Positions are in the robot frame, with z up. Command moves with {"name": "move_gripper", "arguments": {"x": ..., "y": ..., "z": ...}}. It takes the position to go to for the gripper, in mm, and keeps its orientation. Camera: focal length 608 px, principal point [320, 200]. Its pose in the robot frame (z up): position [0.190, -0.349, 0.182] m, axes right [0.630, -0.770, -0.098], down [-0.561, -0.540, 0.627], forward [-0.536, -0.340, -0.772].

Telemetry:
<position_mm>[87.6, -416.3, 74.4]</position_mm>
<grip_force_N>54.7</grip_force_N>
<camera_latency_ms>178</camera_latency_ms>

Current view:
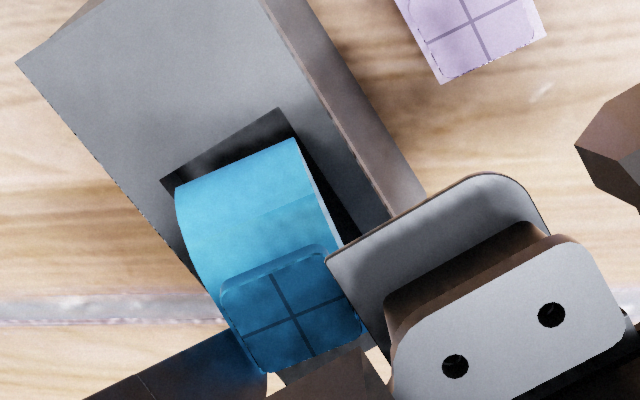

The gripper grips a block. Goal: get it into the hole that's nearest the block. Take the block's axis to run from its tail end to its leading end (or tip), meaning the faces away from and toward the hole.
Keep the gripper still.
{"name": "move_gripper", "arguments": {"x": 87.6, "y": -416.3, "z": 74.4}}
